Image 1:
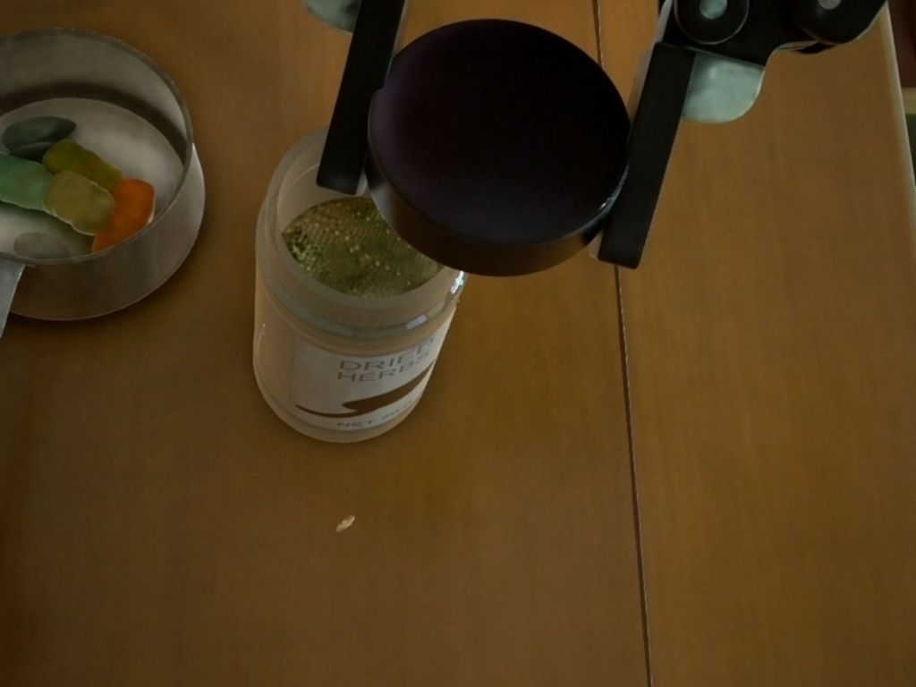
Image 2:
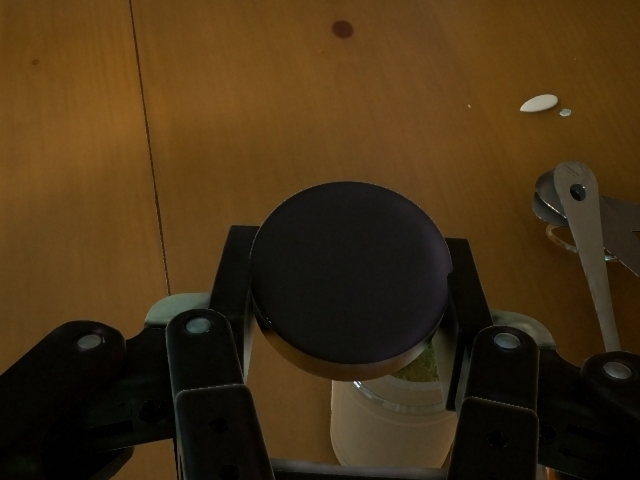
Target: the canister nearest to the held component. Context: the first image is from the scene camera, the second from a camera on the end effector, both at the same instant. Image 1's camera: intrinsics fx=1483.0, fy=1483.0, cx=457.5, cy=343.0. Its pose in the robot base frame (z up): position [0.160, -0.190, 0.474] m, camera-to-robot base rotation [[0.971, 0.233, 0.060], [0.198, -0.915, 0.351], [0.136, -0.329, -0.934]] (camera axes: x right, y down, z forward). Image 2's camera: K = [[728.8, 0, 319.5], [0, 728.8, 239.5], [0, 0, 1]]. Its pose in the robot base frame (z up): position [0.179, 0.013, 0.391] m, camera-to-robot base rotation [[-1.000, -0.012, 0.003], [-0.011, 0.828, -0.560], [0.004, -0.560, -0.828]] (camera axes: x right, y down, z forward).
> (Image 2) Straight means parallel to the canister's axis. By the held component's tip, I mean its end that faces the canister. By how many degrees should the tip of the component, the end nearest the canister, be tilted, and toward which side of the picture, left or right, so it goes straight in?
2° to the right
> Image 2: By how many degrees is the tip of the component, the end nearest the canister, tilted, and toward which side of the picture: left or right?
2° to the left
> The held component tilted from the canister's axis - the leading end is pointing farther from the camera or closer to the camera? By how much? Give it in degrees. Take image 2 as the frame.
farther, 5°
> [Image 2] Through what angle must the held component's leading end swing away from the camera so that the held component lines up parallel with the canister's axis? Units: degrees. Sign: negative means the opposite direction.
-5
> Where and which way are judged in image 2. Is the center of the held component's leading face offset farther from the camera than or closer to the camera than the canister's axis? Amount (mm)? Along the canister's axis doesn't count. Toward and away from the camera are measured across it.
closer, 7.1 mm
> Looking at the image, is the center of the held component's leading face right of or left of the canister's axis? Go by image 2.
left
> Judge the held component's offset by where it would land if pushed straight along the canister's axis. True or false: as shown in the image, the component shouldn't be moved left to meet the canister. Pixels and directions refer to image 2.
True
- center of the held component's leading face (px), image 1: (491, 163)
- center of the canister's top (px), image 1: (370, 211)
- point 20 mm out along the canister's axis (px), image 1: (380, 163)
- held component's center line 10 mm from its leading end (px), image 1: (500, 132)
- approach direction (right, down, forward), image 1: [-0.14, 0.33, 0.93]
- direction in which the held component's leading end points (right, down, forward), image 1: [-0.13, 0.42, 0.90]
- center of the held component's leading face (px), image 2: (347, 288)
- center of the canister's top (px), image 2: (417, 319)
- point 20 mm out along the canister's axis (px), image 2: (426, 279)
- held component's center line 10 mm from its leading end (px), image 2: (350, 269)
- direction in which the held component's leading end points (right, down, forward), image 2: [-0.03, 0.48, 0.87]
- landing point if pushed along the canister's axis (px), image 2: (344, 332)
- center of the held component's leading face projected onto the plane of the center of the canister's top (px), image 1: (473, 216)
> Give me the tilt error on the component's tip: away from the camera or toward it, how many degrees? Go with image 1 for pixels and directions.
Toward the camera, 5°
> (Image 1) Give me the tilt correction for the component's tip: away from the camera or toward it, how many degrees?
Away from the camera, 5°
